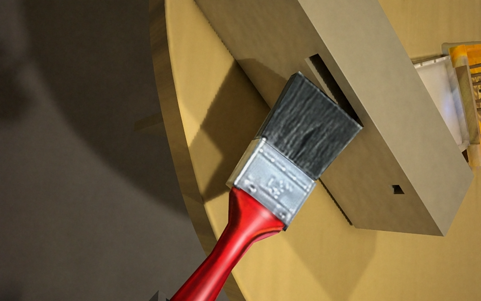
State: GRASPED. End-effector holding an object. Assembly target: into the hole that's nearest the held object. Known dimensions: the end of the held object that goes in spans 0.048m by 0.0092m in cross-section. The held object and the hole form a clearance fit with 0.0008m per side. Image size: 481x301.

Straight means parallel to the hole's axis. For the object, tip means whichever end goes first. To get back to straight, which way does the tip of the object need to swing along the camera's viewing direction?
Away from the camera
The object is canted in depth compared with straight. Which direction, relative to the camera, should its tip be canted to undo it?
Away from the camera
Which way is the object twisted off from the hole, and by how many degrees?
Counterclockwise, 9°
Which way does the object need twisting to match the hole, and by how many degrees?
Clockwise, 9°
